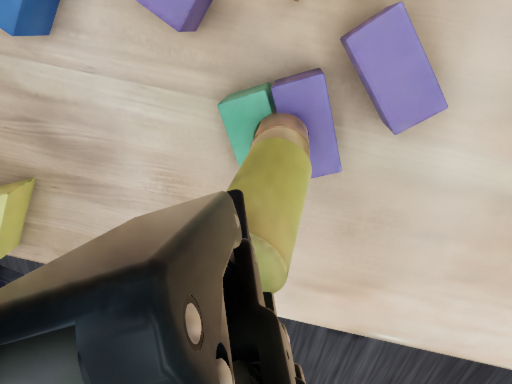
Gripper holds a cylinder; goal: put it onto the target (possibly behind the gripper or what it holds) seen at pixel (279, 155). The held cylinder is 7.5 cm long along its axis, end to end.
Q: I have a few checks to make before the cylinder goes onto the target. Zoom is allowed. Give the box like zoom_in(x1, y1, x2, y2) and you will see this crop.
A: zoom_in(180, 60, 400, 280)
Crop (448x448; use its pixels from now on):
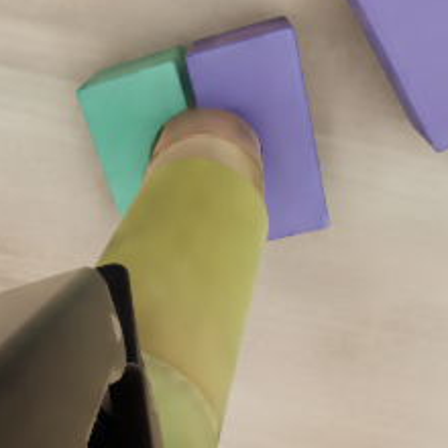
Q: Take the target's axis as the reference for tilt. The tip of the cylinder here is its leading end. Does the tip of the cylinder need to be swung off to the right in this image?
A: No.
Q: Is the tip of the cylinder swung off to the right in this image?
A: Yes.
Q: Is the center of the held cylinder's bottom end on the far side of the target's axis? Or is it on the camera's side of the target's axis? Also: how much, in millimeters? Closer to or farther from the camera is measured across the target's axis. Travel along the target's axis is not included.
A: Camera's side, 2.1 mm
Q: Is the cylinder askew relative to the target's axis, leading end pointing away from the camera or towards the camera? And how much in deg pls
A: Towards, 11 degrees
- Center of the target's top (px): [201, 194]
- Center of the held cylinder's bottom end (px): [200, 218]
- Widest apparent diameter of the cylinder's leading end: 135 px
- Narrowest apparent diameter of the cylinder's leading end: 112 px
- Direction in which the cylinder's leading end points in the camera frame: [0.27, -0.58, 0.77]
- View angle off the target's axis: 20 degrees
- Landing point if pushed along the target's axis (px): [205, 188]
